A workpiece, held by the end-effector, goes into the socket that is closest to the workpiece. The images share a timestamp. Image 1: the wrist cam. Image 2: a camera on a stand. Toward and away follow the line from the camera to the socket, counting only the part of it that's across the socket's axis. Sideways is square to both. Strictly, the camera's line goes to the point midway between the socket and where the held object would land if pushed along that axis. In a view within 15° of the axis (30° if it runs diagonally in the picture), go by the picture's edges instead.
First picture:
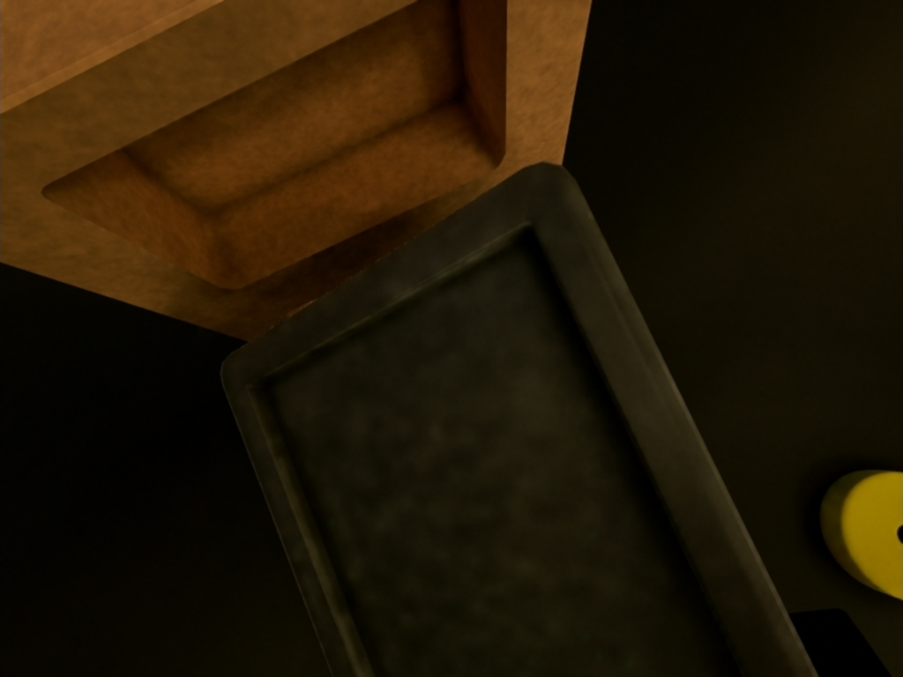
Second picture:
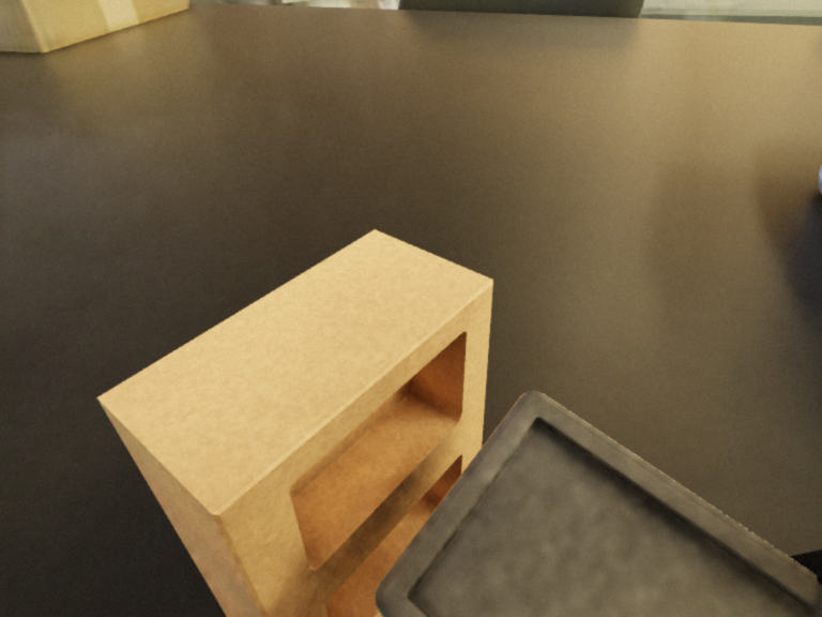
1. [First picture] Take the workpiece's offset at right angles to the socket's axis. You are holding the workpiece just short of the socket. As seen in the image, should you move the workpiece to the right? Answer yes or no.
No

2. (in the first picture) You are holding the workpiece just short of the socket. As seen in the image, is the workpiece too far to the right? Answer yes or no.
Yes

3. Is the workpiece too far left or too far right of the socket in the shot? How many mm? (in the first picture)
Right, 4.4 mm

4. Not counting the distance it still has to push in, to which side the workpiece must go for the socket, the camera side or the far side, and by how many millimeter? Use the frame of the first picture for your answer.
To the camera side, 8.3 mm.

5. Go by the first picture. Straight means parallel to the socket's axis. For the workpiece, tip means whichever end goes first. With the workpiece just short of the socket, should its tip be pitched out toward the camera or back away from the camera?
Back away from the camera

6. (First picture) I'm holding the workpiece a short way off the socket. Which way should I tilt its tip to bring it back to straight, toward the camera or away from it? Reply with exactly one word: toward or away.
away

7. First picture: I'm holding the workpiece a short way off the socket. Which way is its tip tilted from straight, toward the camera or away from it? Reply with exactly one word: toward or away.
toward
